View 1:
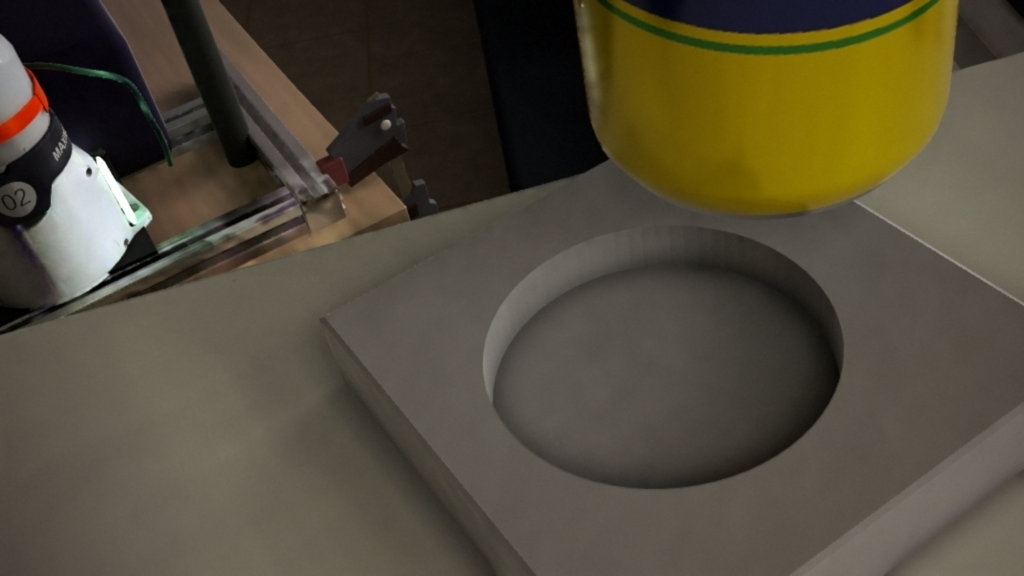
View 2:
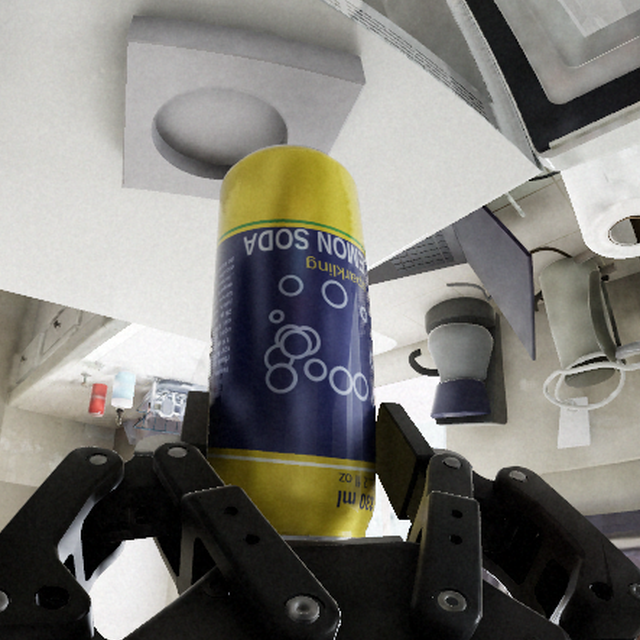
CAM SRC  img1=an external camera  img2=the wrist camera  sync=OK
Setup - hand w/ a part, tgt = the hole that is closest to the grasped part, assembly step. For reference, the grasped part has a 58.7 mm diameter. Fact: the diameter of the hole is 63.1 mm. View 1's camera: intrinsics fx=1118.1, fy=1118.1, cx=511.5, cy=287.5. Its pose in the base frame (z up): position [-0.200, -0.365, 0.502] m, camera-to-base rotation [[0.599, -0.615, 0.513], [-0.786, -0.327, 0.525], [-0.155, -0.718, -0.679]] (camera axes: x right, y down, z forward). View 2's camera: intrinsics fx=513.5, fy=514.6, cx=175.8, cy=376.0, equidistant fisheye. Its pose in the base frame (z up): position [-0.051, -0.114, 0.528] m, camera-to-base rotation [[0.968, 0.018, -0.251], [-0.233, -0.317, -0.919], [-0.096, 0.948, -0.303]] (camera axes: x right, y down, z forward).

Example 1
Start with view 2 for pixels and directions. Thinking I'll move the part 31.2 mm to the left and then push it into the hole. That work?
Yes. It's already straight, so go ahead.

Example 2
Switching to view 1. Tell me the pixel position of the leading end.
(763, 129)

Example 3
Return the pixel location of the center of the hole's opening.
(658, 342)

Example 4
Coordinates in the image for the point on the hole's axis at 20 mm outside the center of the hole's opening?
(650, 259)

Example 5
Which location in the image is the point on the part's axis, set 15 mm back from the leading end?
(761, 54)

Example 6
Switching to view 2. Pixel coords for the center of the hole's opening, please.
(219, 137)

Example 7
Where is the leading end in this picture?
(288, 184)

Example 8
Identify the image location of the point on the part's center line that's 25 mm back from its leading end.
(290, 230)

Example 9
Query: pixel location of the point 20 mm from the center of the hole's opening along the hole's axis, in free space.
(217, 168)

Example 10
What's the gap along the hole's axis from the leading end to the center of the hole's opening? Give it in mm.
27.1 mm

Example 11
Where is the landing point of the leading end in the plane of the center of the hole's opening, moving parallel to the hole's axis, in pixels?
(287, 140)

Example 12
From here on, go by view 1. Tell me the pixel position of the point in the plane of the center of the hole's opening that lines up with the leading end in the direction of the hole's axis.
(763, 245)

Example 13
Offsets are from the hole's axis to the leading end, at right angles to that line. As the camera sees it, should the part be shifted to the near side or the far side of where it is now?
the near side

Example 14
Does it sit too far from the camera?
Yes.
